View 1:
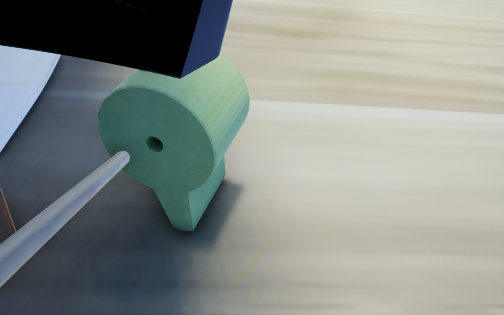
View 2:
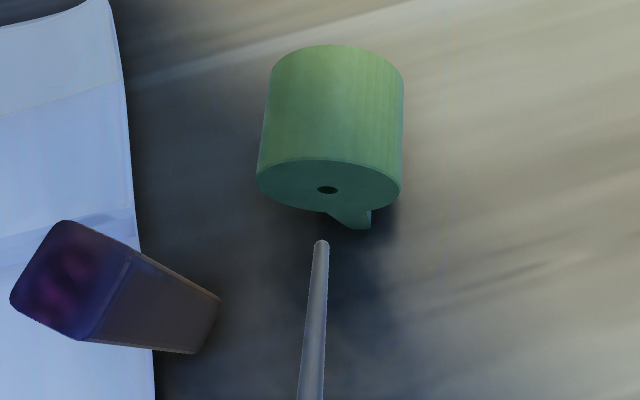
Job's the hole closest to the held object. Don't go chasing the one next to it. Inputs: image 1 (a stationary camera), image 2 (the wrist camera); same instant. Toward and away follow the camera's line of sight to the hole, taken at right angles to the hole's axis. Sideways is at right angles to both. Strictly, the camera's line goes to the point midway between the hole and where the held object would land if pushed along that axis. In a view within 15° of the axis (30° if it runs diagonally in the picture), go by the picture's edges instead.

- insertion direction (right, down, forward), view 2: [0.08, -0.94, 0.34]
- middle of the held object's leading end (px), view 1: (125, 155)
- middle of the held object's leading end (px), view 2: (322, 240)
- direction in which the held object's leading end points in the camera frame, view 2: [0.07, -0.86, 0.50]
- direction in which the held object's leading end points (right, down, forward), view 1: [0.27, -0.45, 0.85]
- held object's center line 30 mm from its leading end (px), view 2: (313, 357)
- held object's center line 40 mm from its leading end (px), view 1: (31, 237)
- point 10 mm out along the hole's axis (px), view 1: (139, 162)
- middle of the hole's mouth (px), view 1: (154, 144)
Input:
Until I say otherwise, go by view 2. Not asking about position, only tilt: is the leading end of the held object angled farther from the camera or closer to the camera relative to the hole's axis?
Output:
farther
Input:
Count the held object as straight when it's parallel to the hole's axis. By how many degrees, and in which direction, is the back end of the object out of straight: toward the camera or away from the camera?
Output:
10.3°, toward the camera
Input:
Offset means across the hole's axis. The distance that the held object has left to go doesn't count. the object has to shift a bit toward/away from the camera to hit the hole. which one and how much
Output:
away, 9 mm
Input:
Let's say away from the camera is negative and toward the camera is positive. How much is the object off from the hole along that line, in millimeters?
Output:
+9 mm
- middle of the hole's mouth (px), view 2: (327, 190)
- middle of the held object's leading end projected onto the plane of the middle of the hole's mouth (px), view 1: (154, 122)
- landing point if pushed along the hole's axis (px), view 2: (327, 178)
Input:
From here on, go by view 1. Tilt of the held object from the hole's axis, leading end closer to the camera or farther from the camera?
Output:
farther
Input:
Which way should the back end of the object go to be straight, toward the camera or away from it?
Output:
Away from the camera, by 9.2°.
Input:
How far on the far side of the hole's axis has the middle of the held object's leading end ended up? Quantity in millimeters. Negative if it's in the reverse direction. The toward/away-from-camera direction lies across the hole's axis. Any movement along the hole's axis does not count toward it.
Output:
-8
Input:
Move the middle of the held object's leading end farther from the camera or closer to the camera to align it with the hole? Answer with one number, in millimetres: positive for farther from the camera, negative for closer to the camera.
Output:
8
